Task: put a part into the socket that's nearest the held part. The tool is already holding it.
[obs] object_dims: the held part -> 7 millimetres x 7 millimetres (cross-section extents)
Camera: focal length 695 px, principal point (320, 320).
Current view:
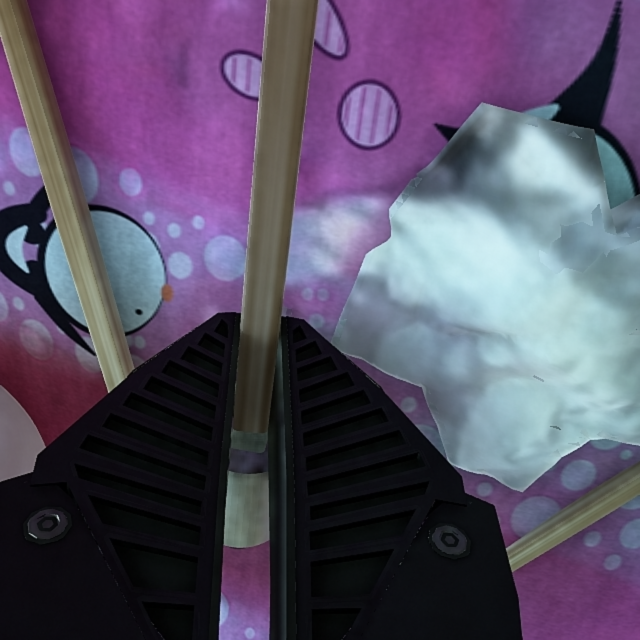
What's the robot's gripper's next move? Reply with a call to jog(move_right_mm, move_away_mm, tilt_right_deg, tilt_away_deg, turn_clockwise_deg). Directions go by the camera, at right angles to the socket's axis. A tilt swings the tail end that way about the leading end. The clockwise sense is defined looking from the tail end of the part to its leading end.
jog(-0.4, -0.1, 0, 0, 6)
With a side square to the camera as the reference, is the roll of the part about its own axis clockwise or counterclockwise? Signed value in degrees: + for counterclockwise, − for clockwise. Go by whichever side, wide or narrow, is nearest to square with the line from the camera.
-2
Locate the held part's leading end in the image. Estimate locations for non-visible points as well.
(250, 427)
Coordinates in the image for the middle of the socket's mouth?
(247, 435)
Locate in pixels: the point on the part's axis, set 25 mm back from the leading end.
(260, 326)
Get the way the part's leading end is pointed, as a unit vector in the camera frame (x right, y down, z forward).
[-0.13, 0.81, 0.57]
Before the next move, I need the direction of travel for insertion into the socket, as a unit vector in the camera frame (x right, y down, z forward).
[-0.13, 0.82, 0.56]
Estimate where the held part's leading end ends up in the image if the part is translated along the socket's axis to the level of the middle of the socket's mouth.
(249, 435)
